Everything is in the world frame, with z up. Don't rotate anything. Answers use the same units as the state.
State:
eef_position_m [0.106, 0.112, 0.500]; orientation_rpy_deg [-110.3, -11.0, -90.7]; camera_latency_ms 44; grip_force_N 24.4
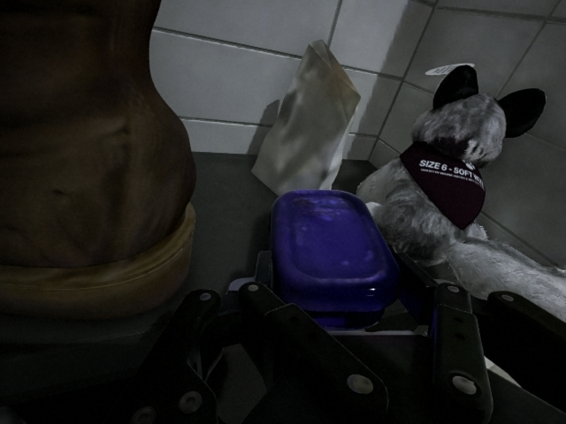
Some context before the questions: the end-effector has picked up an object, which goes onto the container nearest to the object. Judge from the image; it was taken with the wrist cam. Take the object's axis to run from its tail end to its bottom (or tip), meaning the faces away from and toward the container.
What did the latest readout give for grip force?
24.4 N

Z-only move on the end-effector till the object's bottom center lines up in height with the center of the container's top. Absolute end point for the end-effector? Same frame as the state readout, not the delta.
[0.106, 0.112, 0.485]
